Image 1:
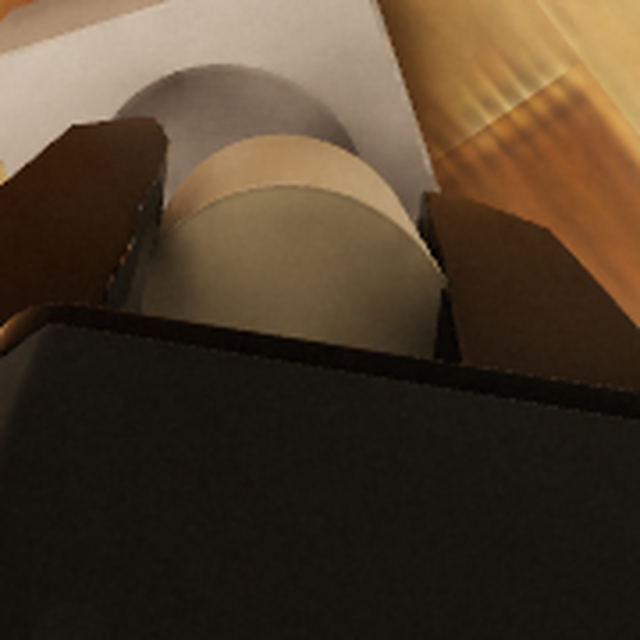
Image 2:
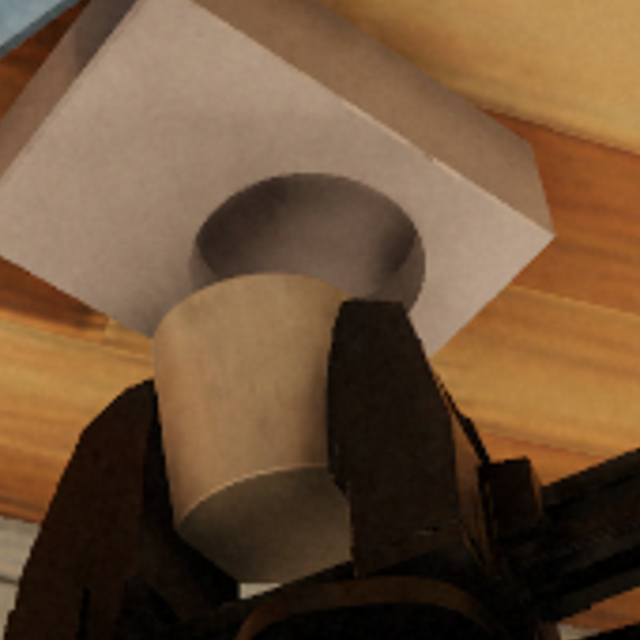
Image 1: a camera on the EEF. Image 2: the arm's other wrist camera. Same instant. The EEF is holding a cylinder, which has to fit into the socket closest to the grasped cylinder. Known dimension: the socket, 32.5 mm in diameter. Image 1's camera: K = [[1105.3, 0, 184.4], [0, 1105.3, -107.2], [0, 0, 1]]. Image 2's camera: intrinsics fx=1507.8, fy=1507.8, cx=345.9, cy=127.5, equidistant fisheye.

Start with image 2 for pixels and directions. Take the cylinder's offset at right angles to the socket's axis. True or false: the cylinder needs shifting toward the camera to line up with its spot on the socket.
True
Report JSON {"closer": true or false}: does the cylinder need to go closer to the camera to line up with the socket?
{"closer": true}
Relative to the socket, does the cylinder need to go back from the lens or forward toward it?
Forward toward the lens, 2.0 mm.
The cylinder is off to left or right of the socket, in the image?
Left
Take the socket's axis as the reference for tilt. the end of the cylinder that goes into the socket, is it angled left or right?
left
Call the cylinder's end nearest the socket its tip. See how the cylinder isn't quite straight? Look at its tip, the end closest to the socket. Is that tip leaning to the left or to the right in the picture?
Left
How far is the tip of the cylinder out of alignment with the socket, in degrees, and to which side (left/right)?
8 degrees, left
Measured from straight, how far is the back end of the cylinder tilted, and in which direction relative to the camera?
13°, away from the camera
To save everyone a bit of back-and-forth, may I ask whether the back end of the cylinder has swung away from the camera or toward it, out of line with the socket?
Away
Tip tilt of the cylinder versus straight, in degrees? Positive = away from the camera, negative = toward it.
-13°
